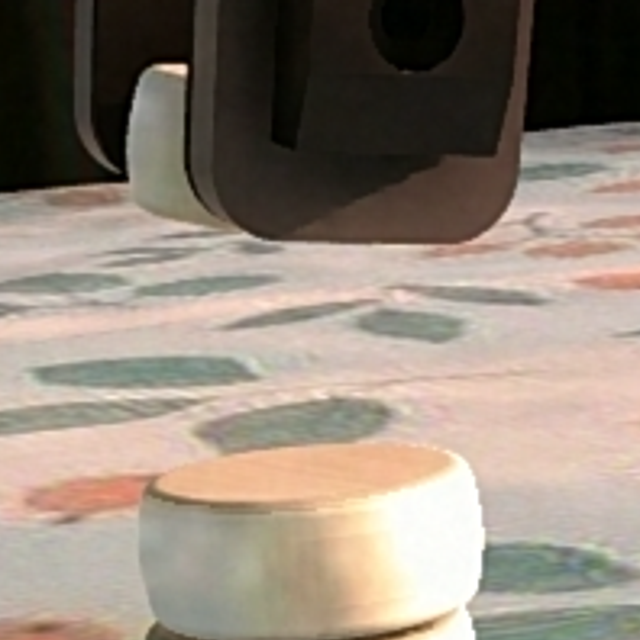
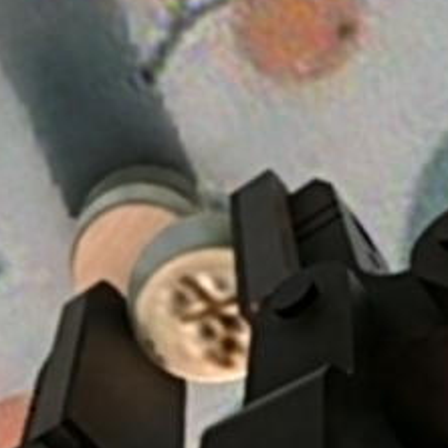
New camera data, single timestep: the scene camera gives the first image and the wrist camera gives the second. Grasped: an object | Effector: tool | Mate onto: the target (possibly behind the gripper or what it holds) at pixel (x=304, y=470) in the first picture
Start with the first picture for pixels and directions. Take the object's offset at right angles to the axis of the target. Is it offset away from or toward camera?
Away
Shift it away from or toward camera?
Toward
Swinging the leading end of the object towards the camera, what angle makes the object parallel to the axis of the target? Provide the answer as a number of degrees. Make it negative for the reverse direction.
1
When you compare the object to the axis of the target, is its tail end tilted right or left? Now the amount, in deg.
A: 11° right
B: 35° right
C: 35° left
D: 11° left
A
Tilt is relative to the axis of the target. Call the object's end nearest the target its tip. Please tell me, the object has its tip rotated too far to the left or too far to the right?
Too far to the left.
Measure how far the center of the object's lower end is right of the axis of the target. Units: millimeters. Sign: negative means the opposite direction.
0.6
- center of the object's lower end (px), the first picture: [290, 224]
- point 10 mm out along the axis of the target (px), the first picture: [291, 329]
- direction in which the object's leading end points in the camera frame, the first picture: [-0.11, 0.93, 0.34]
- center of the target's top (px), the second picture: [138, 266]
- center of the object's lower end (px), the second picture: [210, 281]
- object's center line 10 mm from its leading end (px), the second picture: [213, 316]
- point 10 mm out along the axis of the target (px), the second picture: [134, 287]
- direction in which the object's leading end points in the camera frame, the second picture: [-0.08, -0.46, 0.89]
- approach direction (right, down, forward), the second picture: [-0.04, -0.29, 0.96]
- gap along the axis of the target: 16.1 mm
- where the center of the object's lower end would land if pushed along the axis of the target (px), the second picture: [209, 248]
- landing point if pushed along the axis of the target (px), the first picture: [309, 441]
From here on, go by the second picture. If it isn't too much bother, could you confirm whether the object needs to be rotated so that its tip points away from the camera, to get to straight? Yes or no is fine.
Yes
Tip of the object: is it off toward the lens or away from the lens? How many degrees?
Toward the lens, 10°
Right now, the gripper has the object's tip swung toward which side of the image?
Left
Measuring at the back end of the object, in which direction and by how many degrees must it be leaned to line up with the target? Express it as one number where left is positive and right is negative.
+4°
